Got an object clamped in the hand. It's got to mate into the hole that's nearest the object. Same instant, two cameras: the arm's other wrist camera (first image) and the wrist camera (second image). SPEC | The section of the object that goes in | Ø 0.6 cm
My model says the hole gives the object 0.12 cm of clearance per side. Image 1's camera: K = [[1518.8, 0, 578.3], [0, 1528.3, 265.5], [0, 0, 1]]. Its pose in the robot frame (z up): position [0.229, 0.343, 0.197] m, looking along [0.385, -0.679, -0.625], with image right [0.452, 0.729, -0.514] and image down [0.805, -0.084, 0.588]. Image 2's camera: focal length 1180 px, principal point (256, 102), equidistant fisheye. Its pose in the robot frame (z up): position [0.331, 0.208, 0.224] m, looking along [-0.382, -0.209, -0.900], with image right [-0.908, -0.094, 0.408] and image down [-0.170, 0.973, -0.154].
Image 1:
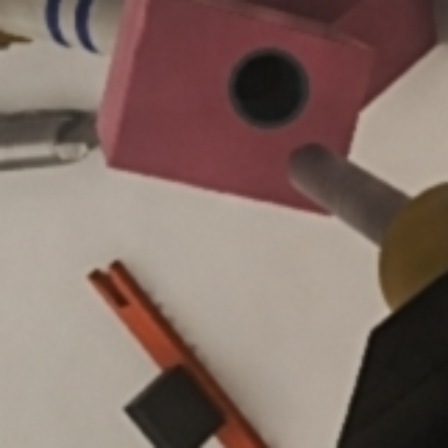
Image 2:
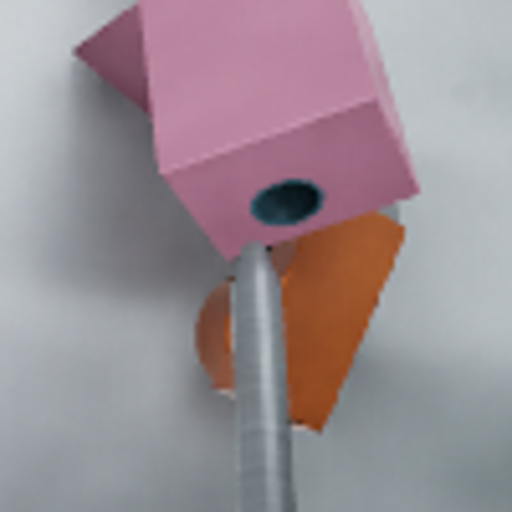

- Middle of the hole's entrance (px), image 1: (269, 88)
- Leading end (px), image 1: (298, 159)
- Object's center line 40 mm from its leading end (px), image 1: (413, 233)
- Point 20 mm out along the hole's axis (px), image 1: (295, 114)
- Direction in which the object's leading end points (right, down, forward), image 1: [-0.44, -0.24, 0.86]
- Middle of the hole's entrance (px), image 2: (287, 203)
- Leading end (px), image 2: (253, 245)
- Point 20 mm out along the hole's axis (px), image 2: (314, 334)
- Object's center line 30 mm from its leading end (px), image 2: (266, 478)
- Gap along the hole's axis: 9.3 mm
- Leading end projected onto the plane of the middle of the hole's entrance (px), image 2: (243, 186)
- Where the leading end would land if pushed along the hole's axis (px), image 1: (285, 145)
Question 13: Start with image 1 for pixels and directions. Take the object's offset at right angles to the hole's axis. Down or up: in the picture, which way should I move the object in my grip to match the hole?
up
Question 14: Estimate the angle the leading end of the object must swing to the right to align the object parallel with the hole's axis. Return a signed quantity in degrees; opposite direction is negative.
6.7
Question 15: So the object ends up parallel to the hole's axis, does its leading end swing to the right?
Yes
